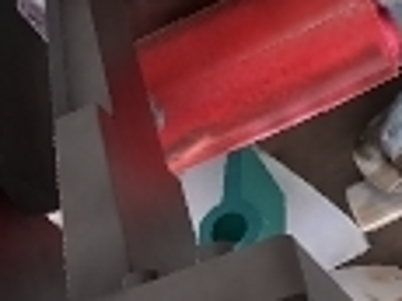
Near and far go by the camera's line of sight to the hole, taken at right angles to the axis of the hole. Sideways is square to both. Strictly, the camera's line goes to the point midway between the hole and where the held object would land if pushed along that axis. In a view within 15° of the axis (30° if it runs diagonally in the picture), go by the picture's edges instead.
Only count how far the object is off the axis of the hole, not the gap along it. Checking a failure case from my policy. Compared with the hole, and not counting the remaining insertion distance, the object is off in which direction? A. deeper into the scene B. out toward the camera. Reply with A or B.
A
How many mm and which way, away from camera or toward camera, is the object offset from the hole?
1.8 mm away from the camera.
